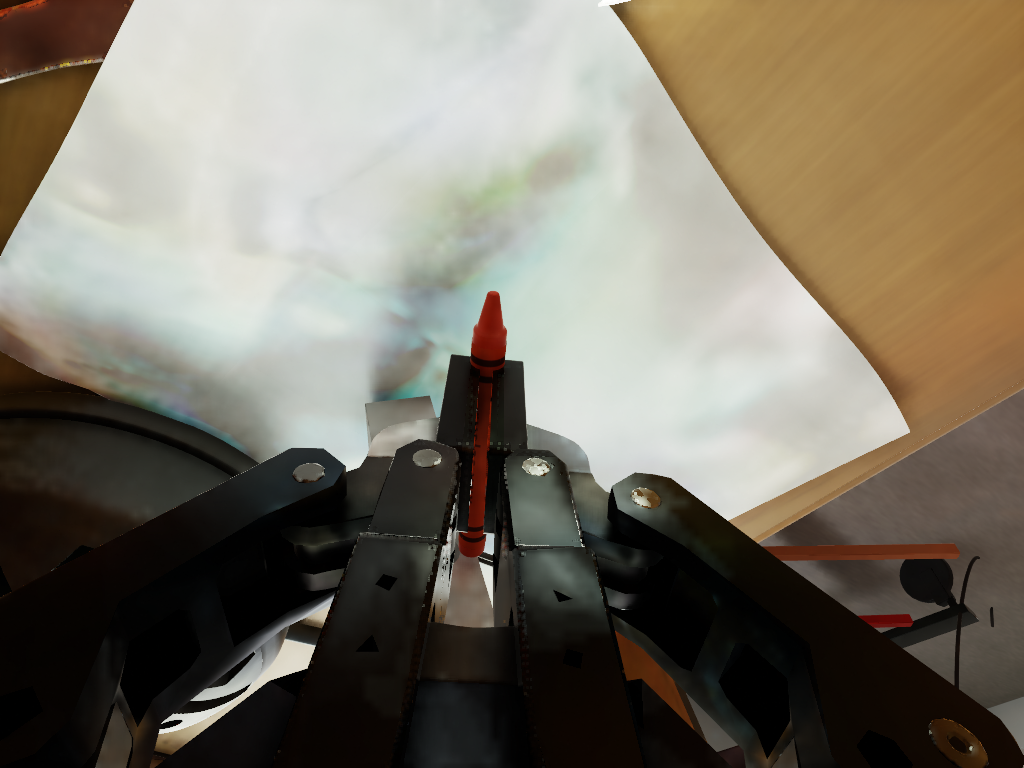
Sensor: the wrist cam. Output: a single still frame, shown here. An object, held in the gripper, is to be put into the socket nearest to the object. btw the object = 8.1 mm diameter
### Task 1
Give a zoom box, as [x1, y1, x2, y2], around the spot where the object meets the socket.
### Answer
[390, 430, 530, 570]
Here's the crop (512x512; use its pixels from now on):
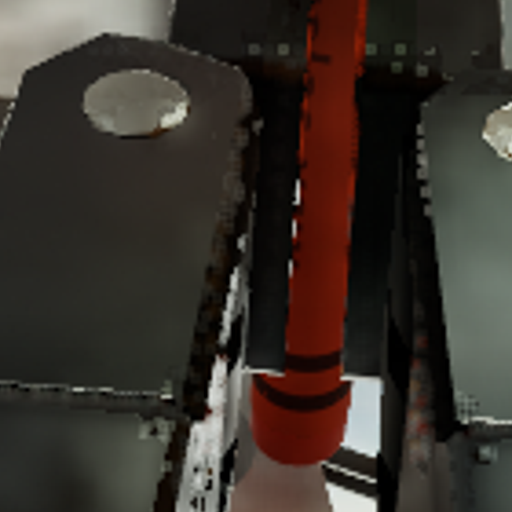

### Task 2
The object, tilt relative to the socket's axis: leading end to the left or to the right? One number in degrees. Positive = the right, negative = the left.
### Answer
0

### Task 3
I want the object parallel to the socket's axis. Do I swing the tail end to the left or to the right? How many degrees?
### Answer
0°

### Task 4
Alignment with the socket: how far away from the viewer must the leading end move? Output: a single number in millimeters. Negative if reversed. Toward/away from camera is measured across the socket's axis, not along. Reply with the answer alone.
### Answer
0.2

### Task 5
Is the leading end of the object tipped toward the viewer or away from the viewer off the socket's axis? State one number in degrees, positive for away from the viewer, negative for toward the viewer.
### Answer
-6

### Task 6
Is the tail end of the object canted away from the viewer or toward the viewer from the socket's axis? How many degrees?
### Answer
Away, 6°

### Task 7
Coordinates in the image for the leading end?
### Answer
(297, 431)

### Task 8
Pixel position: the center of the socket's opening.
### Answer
(196, 446)

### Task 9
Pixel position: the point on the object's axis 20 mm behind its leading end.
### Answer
(313, 252)

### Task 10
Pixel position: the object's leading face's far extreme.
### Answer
(299, 393)

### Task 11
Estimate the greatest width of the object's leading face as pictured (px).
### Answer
96 px

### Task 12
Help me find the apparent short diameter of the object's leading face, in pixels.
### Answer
76 px

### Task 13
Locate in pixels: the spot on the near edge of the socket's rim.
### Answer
(192, 498)

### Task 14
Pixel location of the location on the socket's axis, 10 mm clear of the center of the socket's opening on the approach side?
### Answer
(199, 370)

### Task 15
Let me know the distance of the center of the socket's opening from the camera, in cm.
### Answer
18.3 cm

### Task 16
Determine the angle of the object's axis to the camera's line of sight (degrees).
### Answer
41°

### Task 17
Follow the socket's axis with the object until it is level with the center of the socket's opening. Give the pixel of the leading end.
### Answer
(296, 452)

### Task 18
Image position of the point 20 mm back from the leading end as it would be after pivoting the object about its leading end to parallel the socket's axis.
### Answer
(311, 272)

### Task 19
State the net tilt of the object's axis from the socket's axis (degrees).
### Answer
6°
